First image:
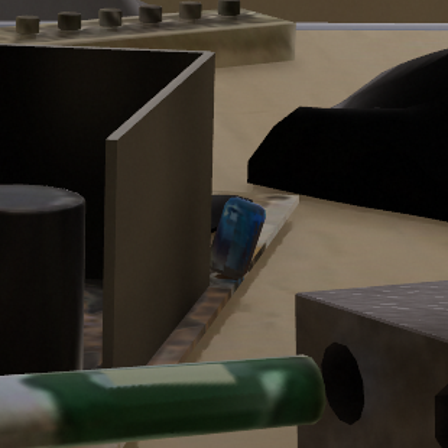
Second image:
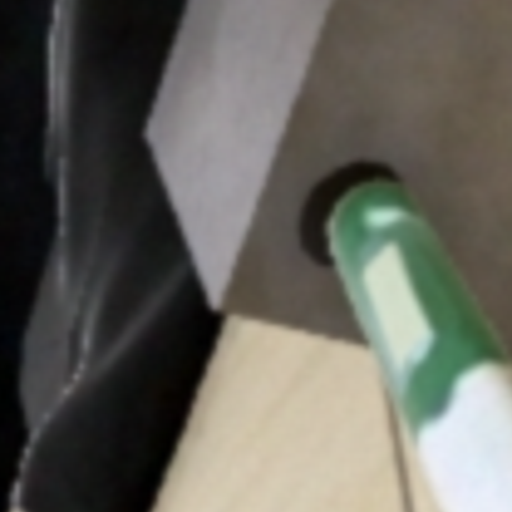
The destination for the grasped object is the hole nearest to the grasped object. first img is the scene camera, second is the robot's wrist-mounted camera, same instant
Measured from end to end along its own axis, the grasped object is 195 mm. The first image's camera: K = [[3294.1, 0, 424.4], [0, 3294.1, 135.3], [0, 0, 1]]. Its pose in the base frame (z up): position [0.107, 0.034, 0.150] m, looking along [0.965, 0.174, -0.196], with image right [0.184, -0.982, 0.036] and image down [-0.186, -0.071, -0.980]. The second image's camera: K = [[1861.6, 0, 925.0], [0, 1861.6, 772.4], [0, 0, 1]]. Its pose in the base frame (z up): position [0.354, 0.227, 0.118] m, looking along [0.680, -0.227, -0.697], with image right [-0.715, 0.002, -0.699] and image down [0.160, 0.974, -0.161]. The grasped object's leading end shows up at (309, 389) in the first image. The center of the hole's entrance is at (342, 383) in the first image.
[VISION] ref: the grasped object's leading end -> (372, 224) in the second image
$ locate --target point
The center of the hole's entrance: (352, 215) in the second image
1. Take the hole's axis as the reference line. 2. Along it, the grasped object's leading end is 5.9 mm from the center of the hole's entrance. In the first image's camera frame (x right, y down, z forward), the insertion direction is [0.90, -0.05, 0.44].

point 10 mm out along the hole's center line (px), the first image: (274, 389)
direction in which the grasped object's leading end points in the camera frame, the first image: [0.88, -0.04, 0.47]
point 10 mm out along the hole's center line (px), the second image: (375, 262)
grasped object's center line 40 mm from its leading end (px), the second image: (477, 427)
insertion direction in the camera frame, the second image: [-0.43, -0.68, 0.59]
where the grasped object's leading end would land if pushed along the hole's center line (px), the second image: (358, 197)
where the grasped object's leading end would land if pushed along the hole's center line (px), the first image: (349, 385)
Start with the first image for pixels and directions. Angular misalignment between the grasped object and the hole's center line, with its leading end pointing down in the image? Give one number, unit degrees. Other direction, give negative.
0.6
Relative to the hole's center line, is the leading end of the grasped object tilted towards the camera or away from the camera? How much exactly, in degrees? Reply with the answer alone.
away, 1.8°
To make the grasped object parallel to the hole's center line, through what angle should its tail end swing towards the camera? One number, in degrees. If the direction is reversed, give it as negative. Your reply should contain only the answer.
-1.8
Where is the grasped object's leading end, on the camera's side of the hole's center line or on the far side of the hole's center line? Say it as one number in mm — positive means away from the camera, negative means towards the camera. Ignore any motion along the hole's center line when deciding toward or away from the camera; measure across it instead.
-2.2
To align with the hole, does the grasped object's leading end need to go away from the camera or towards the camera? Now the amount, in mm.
away, 2.2 mm
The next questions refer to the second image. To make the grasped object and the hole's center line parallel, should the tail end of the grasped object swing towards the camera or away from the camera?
away
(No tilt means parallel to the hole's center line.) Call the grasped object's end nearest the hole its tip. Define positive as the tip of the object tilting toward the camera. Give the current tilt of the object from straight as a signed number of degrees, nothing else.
-1.8
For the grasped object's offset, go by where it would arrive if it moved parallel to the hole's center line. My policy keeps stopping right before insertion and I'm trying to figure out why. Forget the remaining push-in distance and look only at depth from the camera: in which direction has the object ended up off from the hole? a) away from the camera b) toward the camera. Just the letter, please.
b
